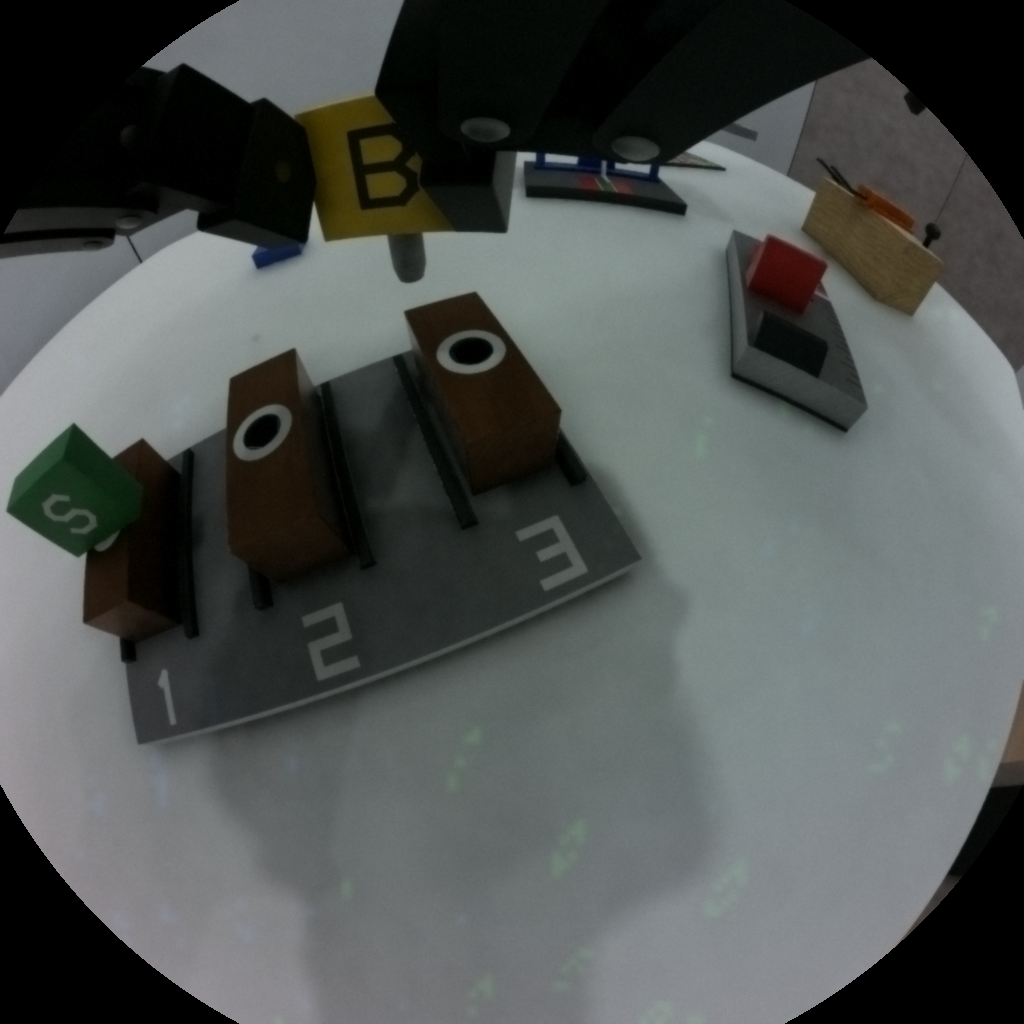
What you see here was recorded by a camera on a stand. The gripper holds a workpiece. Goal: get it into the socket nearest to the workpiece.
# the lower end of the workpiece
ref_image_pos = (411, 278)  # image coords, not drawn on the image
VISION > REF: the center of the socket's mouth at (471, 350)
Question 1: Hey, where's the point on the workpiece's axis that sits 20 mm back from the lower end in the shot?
(396, 177)
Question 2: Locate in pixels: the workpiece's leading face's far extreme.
(411, 272)
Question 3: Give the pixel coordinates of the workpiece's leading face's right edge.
(426, 275)
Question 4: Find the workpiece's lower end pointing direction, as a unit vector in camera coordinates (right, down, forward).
[-0.01, 0.47, 0.88]
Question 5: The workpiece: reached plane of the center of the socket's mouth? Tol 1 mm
No
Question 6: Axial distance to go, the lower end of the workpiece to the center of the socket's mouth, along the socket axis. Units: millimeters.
17 mm
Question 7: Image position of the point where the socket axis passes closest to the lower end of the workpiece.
(465, 281)
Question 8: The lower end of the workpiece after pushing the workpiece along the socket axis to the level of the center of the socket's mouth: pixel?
(424, 344)
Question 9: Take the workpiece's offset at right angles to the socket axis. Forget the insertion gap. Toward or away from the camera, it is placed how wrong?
Too far away from the camera
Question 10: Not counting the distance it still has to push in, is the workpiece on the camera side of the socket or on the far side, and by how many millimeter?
On the far side, 4 mm.
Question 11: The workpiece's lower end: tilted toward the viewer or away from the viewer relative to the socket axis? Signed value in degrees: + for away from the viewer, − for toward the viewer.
-1
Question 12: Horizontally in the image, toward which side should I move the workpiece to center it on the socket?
The right.
